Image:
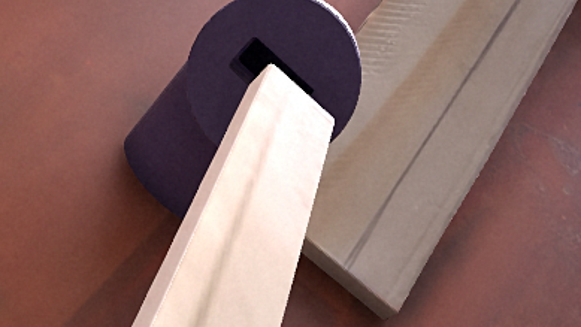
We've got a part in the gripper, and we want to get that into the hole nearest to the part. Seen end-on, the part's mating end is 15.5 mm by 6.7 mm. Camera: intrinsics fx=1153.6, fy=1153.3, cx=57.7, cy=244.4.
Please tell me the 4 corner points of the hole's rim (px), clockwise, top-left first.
(254, 34), (318, 93), (288, 123), (226, 65)
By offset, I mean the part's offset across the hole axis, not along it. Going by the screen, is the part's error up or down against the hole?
The error is down on the screen.
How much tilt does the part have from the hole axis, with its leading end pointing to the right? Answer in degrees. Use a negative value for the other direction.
+3
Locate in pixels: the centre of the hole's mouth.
(271, 79)
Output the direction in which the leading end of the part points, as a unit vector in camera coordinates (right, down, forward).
[0.29, -0.40, 0.87]
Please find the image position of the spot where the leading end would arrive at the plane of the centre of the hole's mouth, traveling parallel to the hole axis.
(297, 91)
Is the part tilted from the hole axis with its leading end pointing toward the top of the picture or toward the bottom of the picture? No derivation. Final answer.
Up
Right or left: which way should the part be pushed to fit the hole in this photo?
It should be pushed to the left.
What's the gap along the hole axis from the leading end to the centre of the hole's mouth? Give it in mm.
Hard to tell from nearly end-on: roughly 2 to 26 mm. A look from the side would settle it.
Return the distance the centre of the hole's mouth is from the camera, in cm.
23.1 cm
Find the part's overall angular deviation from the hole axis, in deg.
12°
